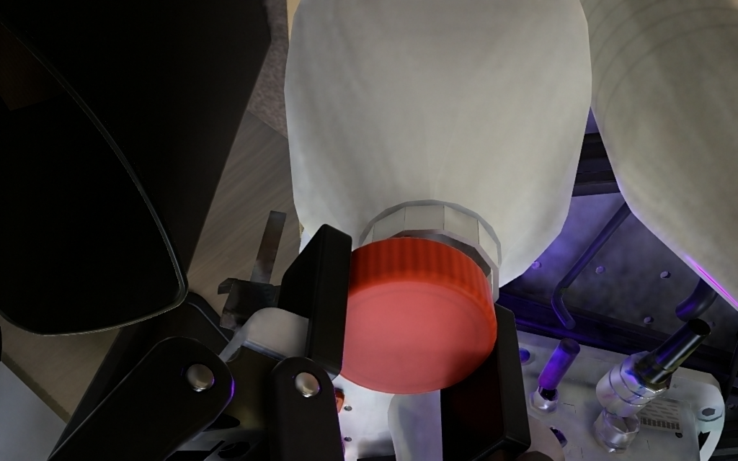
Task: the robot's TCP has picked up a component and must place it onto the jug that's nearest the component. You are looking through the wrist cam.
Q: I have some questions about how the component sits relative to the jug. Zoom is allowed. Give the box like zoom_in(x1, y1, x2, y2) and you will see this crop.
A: zoom_in(250, 50, 600, 400)
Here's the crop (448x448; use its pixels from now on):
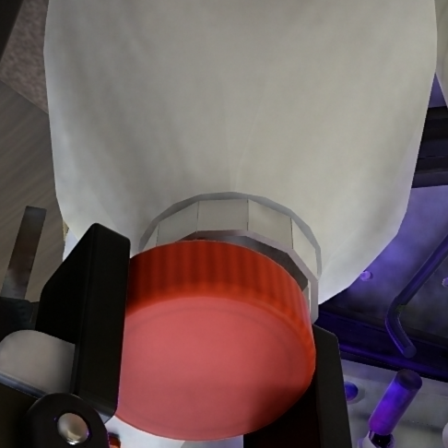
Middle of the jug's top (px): (227, 302)
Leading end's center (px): (197, 319)
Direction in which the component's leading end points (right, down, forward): [0.01, -0.64, 0.77]
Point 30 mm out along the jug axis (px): (222, 427)
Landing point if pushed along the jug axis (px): (198, 302)
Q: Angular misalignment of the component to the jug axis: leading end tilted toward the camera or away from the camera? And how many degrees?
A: Toward, 2.3 deg
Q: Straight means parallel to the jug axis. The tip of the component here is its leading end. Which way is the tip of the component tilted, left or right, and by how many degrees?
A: Left, 4.4 degrees
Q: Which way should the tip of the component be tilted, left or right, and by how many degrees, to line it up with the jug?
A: Right, 4.4 degrees
